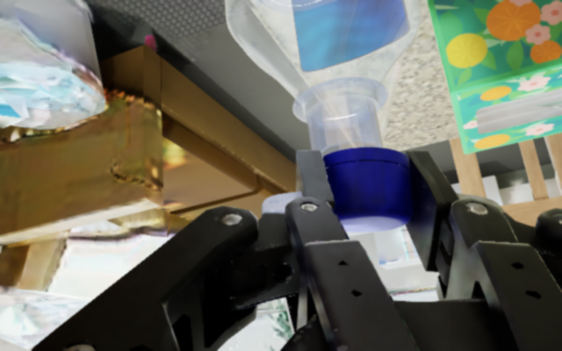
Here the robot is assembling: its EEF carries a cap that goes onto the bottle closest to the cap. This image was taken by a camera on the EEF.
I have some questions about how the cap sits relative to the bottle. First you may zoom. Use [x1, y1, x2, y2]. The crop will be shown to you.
[300, 80, 460, 240]
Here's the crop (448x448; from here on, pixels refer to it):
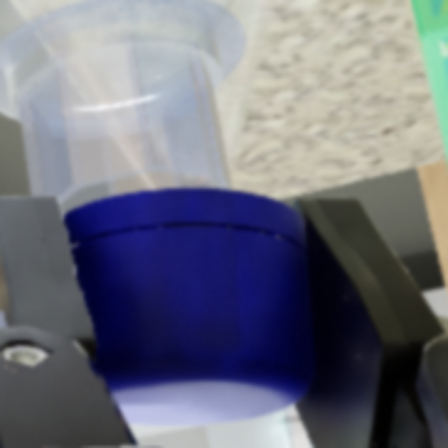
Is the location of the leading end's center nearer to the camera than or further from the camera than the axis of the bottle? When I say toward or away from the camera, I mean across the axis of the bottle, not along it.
nearer
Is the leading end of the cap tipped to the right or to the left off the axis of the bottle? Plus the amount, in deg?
right, 7 degrees
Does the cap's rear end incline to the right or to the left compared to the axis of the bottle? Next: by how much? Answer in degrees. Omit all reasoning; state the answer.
left, 7 degrees
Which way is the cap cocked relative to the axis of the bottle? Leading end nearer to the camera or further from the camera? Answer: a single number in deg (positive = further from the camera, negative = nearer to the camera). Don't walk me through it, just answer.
-1
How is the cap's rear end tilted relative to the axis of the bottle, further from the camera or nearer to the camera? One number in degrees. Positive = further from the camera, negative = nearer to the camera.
1
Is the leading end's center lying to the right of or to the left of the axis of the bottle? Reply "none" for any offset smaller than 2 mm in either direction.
right
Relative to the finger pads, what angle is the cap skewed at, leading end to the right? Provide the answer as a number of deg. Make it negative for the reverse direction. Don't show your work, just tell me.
1
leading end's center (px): (174, 231)
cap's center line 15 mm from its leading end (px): (179, 357)
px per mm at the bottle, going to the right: 8.6
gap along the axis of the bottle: 4.6 mm
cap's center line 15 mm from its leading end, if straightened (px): (196, 355)
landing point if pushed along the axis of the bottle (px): (167, 195)
